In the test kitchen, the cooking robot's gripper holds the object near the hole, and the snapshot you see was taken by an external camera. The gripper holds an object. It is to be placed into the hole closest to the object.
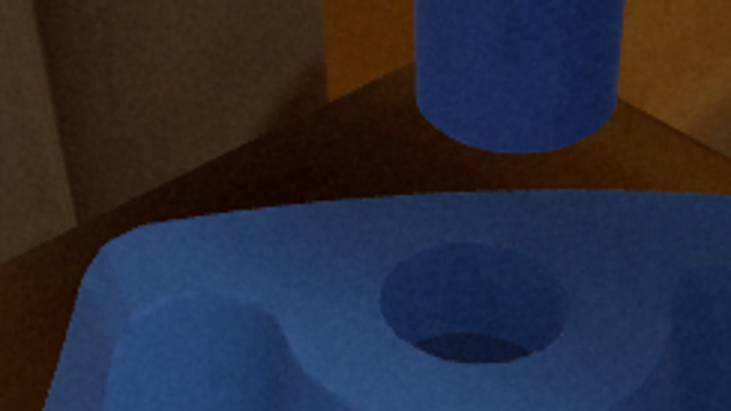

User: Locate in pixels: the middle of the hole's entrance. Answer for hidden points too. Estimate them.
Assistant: (475, 300)

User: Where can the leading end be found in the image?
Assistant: (516, 106)

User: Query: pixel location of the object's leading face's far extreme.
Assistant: (519, 57)

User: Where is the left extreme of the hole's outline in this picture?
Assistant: (380, 293)

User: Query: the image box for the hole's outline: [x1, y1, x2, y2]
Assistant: [381, 243, 568, 363]

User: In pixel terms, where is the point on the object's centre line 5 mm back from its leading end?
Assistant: (517, 55)

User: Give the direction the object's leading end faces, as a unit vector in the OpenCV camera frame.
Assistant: [-0.02, 0.71, 0.70]

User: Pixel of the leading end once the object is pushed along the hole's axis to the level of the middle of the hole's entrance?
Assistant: (500, 294)
